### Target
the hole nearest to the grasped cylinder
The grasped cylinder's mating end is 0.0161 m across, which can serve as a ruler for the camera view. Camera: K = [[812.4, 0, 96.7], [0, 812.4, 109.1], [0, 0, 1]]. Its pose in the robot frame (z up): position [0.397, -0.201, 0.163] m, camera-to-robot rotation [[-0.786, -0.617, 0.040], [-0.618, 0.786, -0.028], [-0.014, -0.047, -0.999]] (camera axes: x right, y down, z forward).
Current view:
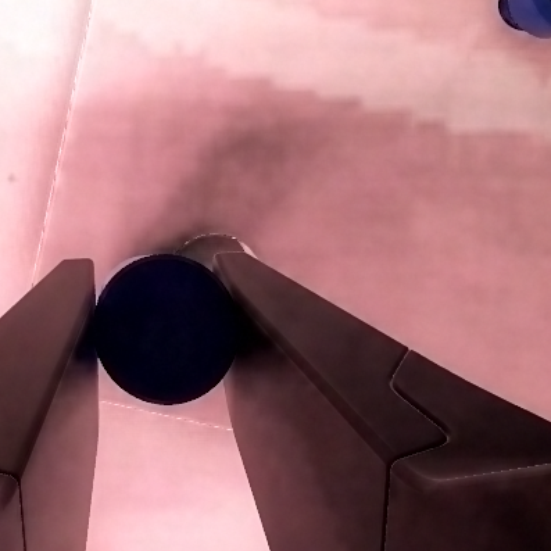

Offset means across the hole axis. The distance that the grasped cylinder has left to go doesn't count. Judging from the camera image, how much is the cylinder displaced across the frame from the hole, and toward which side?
12 mm toward the left

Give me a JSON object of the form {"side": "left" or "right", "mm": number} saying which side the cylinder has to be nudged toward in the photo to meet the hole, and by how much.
{"side": "right", "mm": 12}

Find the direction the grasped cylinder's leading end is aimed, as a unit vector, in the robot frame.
[-0.09, 0.10, -0.99]

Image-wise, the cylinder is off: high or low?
Low

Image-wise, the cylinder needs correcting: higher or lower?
Higher

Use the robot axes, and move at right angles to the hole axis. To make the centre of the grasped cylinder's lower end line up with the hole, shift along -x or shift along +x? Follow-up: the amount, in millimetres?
-x, 8 mm

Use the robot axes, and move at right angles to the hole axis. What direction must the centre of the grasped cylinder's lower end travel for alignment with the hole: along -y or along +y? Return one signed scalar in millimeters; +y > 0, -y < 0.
-10

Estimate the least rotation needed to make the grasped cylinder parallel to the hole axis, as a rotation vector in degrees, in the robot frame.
[-6, -5, 0]

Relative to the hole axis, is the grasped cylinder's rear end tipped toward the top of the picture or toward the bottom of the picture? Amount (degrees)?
Up, 8 deg

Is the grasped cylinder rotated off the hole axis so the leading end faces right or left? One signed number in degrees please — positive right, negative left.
0

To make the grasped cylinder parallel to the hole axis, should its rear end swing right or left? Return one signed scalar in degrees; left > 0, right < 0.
0
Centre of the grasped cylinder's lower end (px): (146, 303)
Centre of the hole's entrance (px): (214, 282)
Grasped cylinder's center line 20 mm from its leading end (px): (151, 310)
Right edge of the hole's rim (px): (263, 282)
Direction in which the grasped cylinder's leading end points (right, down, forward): [0.02, 0.18, 0.98]
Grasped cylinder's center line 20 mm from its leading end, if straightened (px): (152, 330)
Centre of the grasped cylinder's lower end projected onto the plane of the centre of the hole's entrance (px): (145, 298)
